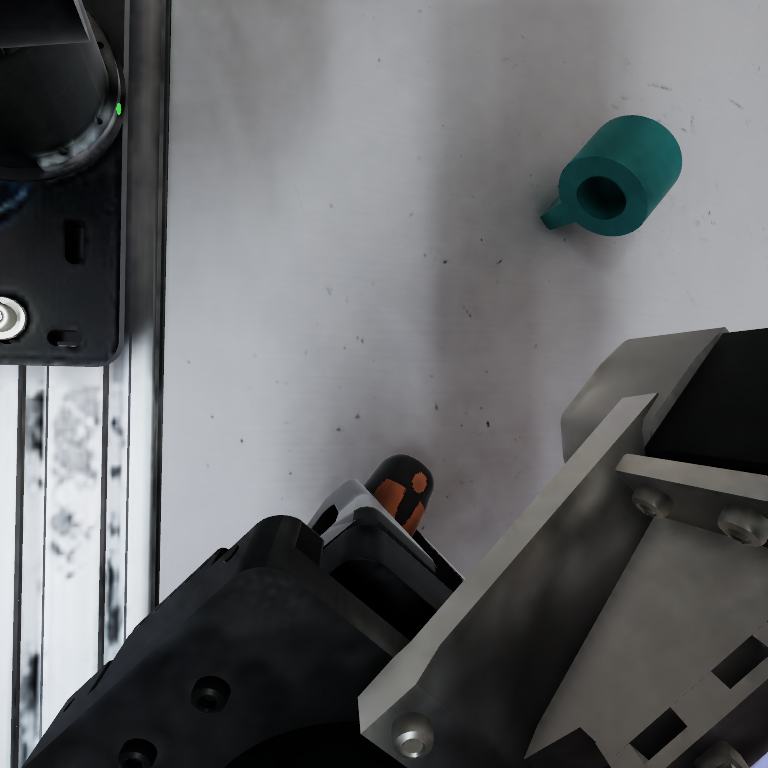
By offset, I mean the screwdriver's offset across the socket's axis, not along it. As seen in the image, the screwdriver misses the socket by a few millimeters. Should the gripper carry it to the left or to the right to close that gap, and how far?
To the left, 12 mm
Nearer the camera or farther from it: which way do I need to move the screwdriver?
Farther from it.
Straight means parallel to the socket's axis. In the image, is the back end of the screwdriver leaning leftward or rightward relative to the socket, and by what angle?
Rightward, 8°
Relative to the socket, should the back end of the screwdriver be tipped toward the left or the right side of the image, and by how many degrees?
Toward the left side, 8 degrees
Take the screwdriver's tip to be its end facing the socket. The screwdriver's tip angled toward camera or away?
away
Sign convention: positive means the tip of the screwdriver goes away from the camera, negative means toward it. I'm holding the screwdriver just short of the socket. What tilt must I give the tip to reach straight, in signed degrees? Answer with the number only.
-21
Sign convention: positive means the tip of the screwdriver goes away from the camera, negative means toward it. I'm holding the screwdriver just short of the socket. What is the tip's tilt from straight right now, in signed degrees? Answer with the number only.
21
